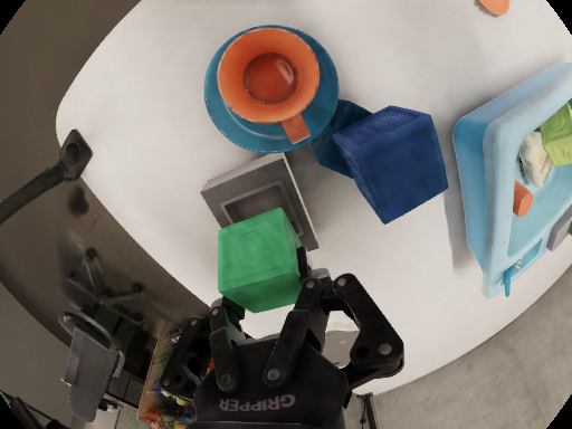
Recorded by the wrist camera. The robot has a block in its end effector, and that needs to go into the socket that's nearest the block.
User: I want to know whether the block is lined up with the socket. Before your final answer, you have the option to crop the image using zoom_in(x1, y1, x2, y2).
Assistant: zoom_in(160, 140, 370, 350)
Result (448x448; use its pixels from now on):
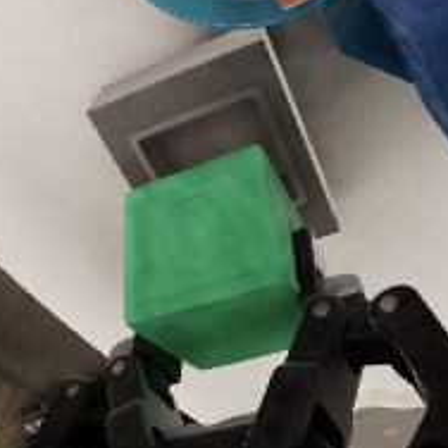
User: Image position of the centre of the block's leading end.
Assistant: (219, 208)
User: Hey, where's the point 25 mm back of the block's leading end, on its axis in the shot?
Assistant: (225, 262)
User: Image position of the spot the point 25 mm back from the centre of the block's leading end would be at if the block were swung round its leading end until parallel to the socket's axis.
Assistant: (216, 249)
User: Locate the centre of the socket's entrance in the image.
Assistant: (220, 171)
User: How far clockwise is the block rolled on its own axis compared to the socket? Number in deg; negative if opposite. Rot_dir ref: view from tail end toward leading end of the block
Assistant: 0
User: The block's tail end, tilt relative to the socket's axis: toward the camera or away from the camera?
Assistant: Away
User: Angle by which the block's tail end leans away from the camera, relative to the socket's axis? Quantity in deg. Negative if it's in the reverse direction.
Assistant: 16
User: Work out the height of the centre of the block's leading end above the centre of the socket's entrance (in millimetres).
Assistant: 33.9 mm
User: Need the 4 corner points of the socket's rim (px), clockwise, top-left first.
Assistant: (136, 140), (254, 94), (300, 199), (192, 235)
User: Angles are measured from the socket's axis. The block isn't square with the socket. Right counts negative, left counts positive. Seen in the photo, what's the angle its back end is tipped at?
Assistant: -9°
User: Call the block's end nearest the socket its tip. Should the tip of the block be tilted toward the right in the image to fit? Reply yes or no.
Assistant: yes
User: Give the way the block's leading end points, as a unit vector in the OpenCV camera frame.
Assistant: [-0.16, -0.72, 0.67]
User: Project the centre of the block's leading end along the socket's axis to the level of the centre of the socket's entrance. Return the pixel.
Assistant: (222, 163)
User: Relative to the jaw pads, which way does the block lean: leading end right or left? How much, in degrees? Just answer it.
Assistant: 0°
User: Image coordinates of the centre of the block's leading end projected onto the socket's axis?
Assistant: (216, 216)
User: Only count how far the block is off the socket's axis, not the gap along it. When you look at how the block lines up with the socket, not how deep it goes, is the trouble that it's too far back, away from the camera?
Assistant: No
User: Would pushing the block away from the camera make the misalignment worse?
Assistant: No
